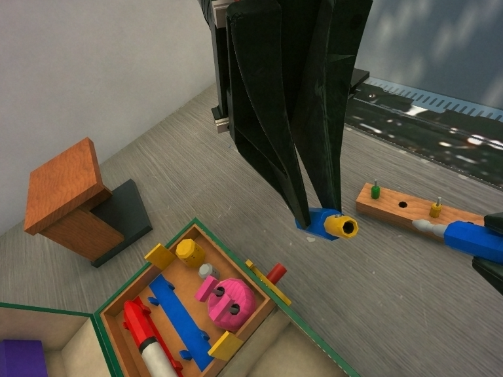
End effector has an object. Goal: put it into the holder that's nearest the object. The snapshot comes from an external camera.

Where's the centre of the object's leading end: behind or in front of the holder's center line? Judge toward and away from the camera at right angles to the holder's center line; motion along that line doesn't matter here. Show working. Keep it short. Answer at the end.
Leading end at (413, 222), holder at (349, 228)
Gap along the axis ≈ 33.2 mm
Pushed straight in, it lands at (362, 216)
Its miss has a component of 10.9 px away from the viewer
Scale that way ≈ 1.76 px/mm
Offset = 10.9 / 1.76 = 6.2 mm
Answer: behind
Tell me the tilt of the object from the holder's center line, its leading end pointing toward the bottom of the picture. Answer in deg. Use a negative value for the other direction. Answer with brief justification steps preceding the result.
Leading end at (413, 222)
20 mm back along its center line: (463, 237)
If it were straight, that would be at (462, 228)
The difference has a component of 8.2 px toward the bottom of the picture
At about 3.12 px/mm, that's 8.2 / 3.12 = 2.6 mm
Its back end leans asin(2.6 / 20) = 7° that way, so its leading end points toward the top of the picture
Answer: -7
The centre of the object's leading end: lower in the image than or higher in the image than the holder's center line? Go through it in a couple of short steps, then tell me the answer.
Leading end at (413, 222), holder at (349, 228)
Gap along the axis ≈ 33.2 mm
Pushed straight in, it lands at (362, 216)
Its miss has a component of 13.9 px toward the top of the picture
Scale that way ≈ 1.95 px/mm
Offset = 13.9 / 1.95 = 7.1 mm
Answer: higher
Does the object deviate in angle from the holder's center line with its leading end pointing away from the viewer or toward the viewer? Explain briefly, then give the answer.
Leading end at (413, 222)
20 mm back along its center line: (463, 237)
If it were straight, that would be at (462, 228)
The difference has a component of 2.5 px away from the viewer
At about 2.59 px/mm, that's 2.5 / 2.59 = 1.0 mm
Its back end leans asin(1.0 / 20) = 3° that way, so its leading end points toward the viewer
Answer: toward
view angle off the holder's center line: 32 deg
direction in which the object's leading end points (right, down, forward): [-0.22, -0.11, 0.97]
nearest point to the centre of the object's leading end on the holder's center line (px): (397, 238)
